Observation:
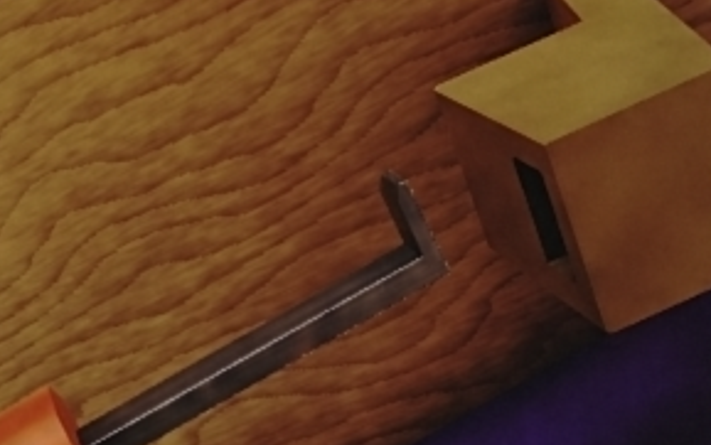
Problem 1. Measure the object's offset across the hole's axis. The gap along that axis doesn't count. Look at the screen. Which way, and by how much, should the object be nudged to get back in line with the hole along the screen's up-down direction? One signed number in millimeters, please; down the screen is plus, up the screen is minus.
+5.9 mm
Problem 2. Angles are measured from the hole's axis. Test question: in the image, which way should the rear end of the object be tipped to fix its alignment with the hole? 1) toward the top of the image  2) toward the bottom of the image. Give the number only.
1
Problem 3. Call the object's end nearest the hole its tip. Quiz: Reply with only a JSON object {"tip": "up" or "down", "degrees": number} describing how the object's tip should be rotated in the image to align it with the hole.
{"tip": "down", "degrees": 5.3}
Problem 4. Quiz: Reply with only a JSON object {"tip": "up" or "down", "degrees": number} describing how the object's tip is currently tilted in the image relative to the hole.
{"tip": "up", "degrees": 5.3}
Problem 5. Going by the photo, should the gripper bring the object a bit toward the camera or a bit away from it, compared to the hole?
A bit toward the camera, 2.3 mm.
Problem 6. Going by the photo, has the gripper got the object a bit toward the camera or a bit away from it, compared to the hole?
A bit away from the camera, 2.3 mm.
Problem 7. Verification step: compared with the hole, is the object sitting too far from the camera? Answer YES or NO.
YES
